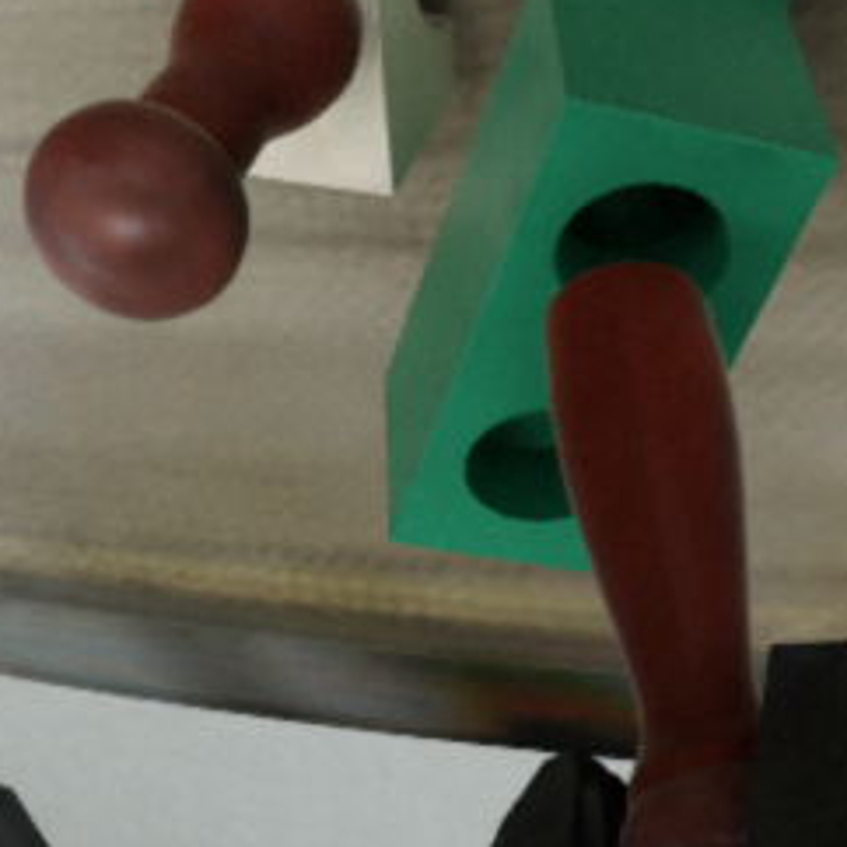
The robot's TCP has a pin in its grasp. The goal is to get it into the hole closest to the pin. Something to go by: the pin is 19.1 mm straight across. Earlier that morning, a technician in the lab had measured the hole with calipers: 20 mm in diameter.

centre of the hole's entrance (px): (643, 254)
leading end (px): (624, 312)
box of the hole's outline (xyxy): [554, 183, 731, 321]
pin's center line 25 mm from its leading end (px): (659, 497)
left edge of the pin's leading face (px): (543, 327)
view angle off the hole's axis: 40°
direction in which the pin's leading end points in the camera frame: [-0.15, -0.66, 0.74]
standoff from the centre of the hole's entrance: 7 mm
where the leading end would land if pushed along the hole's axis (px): (617, 273)
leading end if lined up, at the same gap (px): (651, 293)
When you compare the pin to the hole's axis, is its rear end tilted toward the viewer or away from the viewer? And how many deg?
7° away
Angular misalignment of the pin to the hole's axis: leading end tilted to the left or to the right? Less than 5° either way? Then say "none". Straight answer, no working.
none
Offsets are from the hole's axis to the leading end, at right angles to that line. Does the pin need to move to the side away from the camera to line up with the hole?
No
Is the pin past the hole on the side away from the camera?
Yes
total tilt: 7°
